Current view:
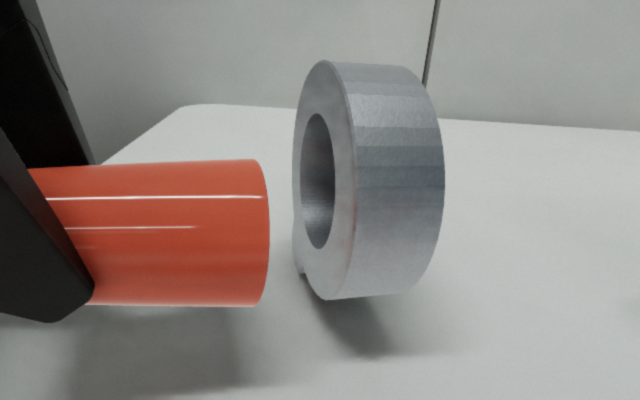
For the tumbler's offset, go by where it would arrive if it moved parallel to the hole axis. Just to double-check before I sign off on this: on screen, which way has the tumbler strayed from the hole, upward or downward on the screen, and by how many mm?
Downward, 14.7 mm
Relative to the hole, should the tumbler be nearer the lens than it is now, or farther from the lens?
Farther
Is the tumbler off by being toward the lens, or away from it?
Toward the lens, 17.4 mm.
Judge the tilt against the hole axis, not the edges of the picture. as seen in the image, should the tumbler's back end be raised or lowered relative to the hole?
it should be lowered.
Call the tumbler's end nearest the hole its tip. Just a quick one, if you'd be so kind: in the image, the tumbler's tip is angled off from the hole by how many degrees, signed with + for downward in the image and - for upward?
+2.3°
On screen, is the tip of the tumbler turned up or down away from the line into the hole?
down
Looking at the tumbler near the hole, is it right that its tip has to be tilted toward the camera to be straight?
Yes
